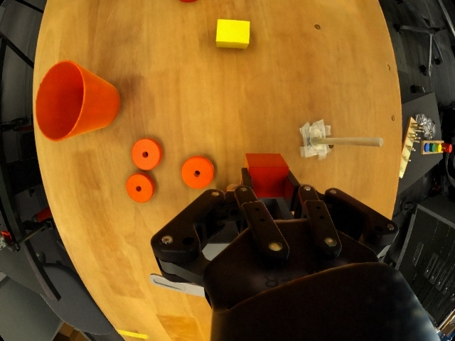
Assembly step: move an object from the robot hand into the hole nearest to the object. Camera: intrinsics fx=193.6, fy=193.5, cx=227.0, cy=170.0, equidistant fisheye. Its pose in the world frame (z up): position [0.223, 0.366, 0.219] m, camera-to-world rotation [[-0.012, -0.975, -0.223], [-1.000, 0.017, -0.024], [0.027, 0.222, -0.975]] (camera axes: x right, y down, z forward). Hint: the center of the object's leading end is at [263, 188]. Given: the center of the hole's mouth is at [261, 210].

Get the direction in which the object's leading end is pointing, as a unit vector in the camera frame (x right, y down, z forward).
[0.01, 0.91, 0.42]
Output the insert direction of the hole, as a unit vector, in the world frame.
[-0.98, 0.00, -0.21]
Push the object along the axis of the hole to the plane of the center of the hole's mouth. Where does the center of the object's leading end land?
[262, 203]
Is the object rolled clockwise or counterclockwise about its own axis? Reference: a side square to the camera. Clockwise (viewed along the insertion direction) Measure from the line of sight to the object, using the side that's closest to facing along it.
Counterclockwise
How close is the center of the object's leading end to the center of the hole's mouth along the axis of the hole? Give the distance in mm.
17.2 mm
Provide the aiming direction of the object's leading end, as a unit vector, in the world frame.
[-0.98, 0.00, -0.20]
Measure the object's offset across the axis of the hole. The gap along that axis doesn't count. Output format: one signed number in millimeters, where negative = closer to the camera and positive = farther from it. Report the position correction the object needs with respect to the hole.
-10.3
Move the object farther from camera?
No
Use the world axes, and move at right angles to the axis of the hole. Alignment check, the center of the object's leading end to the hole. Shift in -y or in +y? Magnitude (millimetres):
+y, 2.5 mm
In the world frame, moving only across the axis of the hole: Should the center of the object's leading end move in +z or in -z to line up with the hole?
+z
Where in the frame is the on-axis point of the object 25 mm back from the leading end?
[266, 162]
